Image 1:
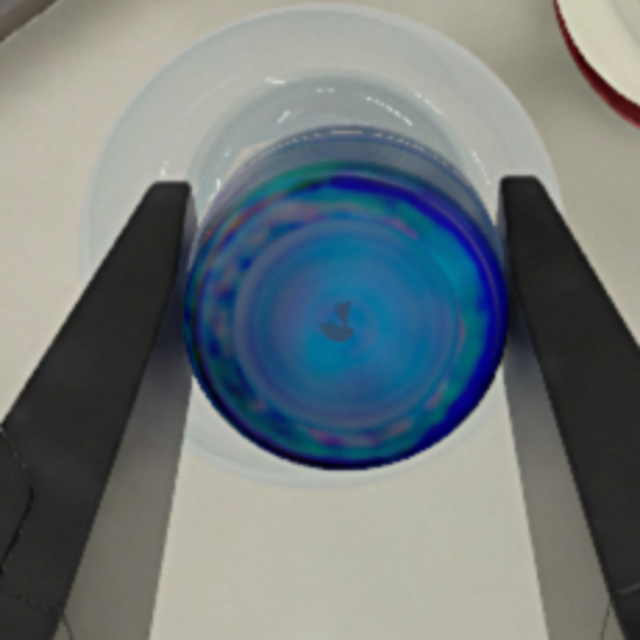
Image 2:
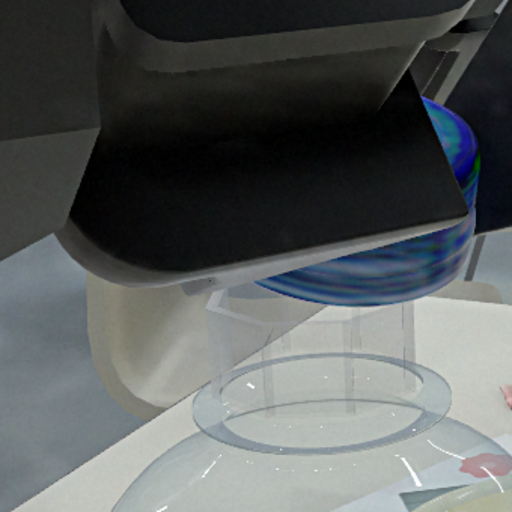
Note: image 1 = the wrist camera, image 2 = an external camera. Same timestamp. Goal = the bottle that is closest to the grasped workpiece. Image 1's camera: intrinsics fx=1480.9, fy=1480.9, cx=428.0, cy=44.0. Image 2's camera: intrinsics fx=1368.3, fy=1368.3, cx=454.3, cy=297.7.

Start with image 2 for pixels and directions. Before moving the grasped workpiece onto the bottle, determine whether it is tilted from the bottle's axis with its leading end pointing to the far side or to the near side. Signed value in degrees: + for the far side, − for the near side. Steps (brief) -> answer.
If it were straight, the grasped workpiece would be seen about 75° from end-on
It's seen about 61° from end-on
Its back end leans 75 - 61 = 14° to the near side, so its leading end points to the far side
=> +14
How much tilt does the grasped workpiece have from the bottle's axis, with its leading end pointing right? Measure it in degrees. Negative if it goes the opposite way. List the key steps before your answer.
Leading end at (341, 240)
10 mm back along its center line: (348, 168)
If it were straight, that would be at (337, 161)
The difference has a component of 9.6 px right
At about 8.16 px/mm, that's 9.6 / 8.16 = 1.2 mm
Its back end leans asin(1.2 / 10) = 7° that way, so its leading end points left
=> -7
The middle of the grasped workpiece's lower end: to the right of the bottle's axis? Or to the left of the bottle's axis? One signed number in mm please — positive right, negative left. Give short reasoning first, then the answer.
Leading end at (341, 240), bottle at (311, 293)
Gap along the axis ≈ 6.8 mm
Pushed straight on, it lands at (343, 291)
Its miss has a component of 31.8 px right
Scale that way ≈ 7.89 px/mm
Offset = 31.8 / 7.89 = 4.0 mm
=> +4.0
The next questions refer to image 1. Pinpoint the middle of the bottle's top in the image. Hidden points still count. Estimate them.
(316, 248)
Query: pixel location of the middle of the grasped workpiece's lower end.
(348, 270)
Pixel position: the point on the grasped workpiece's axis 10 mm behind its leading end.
(346, 304)
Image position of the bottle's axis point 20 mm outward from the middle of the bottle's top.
(311, 258)
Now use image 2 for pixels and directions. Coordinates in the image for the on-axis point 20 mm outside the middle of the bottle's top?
(303, 137)
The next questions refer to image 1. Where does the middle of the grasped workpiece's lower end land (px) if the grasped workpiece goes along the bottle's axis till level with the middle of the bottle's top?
(348, 266)
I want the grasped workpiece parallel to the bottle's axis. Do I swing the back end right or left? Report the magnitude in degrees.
Right, 1°
